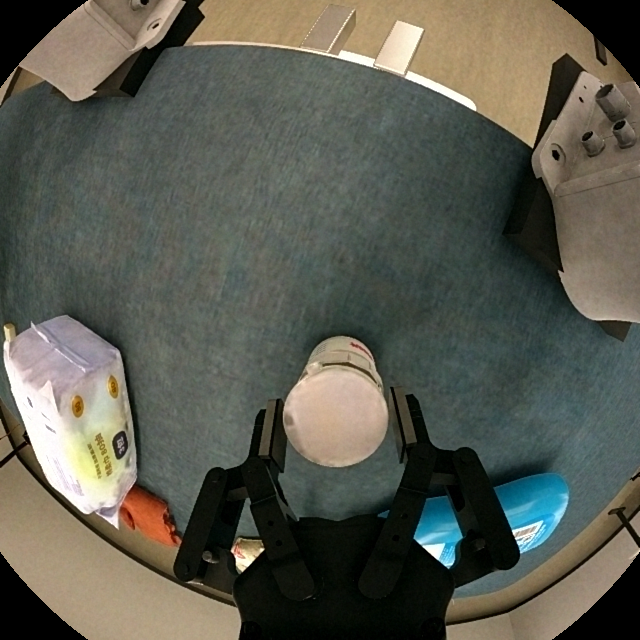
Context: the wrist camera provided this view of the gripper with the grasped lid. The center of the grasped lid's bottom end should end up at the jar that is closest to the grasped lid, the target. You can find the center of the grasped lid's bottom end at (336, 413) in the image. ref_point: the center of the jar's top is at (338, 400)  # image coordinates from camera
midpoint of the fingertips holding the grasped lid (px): (336, 405)
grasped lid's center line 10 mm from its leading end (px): (335, 419)
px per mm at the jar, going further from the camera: 1.5
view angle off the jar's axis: 32.2°
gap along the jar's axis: 9 mm
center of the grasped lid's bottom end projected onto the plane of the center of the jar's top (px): (337, 403)
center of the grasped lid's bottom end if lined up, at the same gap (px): (338, 409)
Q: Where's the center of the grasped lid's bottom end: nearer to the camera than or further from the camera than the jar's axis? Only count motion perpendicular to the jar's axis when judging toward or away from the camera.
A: further
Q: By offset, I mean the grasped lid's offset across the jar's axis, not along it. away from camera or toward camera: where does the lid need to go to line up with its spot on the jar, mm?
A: toward camera, 2 mm
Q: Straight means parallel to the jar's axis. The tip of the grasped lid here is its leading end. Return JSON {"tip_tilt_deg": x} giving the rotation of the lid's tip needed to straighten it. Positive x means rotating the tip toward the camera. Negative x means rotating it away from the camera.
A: {"tip_tilt_deg": 17.6}
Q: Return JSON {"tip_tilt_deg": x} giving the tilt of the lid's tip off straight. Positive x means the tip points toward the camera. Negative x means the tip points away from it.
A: {"tip_tilt_deg": -17.6}
